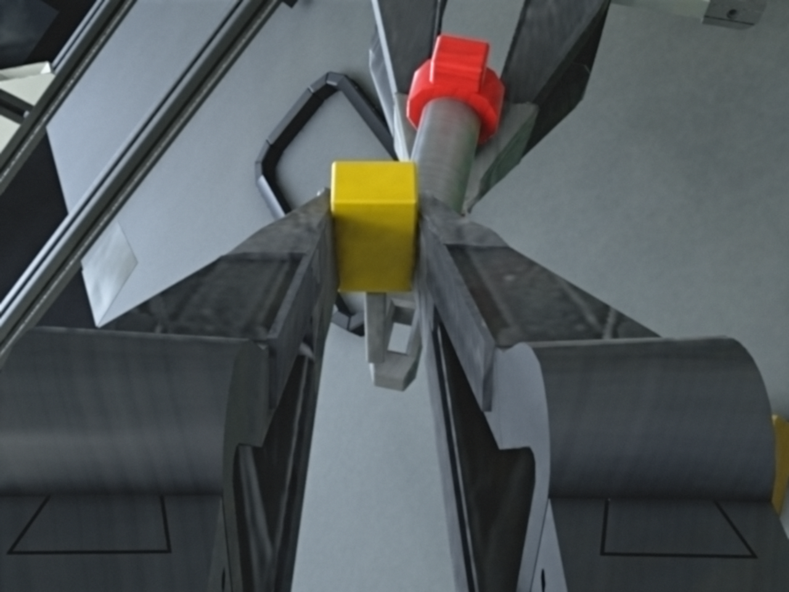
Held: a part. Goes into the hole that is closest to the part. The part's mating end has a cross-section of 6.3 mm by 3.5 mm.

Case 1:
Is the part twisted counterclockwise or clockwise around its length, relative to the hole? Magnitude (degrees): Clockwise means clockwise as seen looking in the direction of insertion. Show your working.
Across its leading end, its midline runs from (366, 355) to (385, 355)
Matched to the hole, that would run from (366, 353) to (385, 356)
So it's rolled about 13° counterclockwise
=> Counterclockwise, 13 deg

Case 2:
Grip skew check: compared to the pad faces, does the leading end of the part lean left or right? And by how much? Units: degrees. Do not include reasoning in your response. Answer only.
Right, 1 deg

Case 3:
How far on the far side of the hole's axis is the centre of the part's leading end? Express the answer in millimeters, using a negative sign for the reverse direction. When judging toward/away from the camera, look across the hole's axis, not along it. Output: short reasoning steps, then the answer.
Leading end at (376, 355), hole at (400, 326)
Gap along the axis ≈ 1.6 mm
Pushed straight in, it lands at (376, 359)
Its miss has a component of 32.9 px toward the camera
Scale that way ≈ 4.84 px/mm
Offset = 32.9 / 4.84 = 6.8 mm
=> -6.8

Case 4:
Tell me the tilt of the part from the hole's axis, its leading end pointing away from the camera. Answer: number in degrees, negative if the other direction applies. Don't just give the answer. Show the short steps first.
Leading end at (376, 355)
30 mm back along its center line: (375, 256)
If it were straight, that would be at (376, 270)
The difference has a component of 13.9 px away from the camera
At about 5.51 px/mm, that's 13.9 / 5.51 = 2.5 mm
Its tail end leans asin(2.5 / 30) = 5° that way, so its leading end points toward the camera
=> -5

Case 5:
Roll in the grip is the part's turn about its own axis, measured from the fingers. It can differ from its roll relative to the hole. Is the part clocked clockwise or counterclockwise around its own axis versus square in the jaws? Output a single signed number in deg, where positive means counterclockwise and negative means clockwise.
0

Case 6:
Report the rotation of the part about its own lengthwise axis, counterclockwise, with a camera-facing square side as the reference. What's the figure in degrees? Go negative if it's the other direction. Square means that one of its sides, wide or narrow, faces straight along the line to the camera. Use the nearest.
-1

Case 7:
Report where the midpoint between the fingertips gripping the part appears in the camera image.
(377, 239)

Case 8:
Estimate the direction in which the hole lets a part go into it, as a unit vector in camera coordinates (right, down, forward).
[-0.02, 0.49, 0.87]

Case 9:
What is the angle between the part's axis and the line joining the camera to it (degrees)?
31 deg

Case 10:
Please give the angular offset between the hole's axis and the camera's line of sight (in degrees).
28 deg

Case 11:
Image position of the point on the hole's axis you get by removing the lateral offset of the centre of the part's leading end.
(400, 322)
